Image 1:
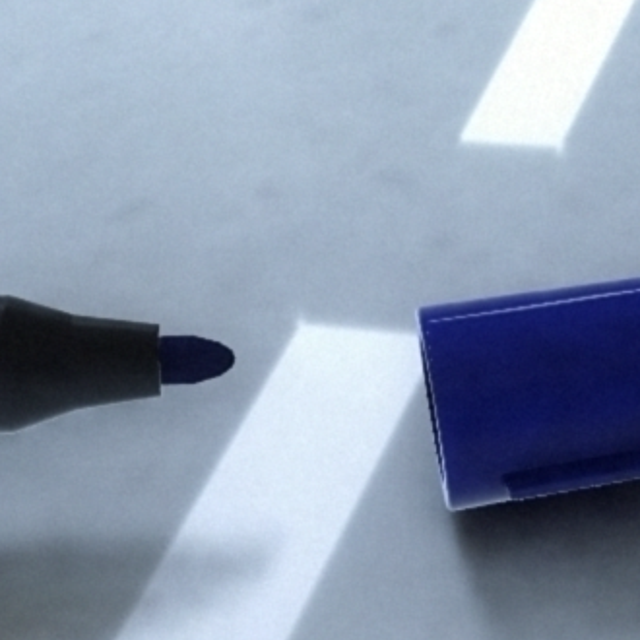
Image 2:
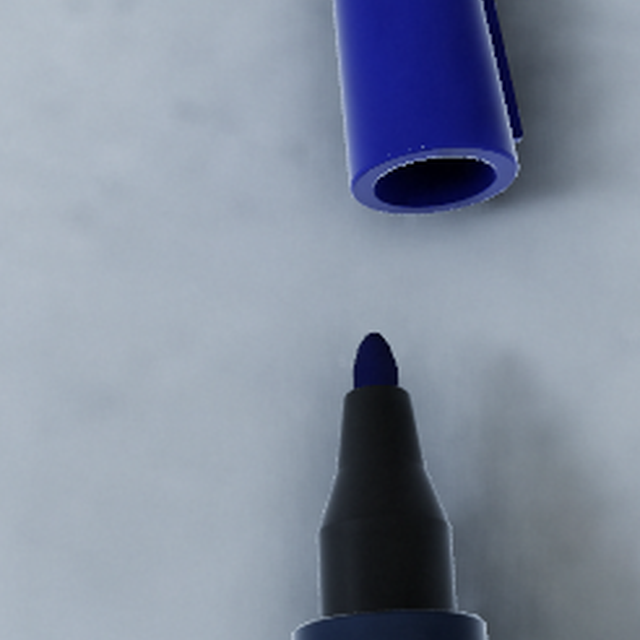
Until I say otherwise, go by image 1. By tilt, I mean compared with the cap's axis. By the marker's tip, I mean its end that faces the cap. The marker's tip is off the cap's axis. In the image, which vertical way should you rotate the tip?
Up

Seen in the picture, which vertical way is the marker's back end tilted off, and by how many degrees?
Up, 7.9°

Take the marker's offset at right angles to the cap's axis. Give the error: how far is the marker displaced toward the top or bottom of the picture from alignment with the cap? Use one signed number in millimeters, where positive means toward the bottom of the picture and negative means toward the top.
-7 mm

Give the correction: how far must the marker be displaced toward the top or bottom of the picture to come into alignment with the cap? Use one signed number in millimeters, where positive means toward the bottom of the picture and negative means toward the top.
+7 mm

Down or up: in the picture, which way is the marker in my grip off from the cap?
up

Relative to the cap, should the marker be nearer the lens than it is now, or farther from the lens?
Nearer
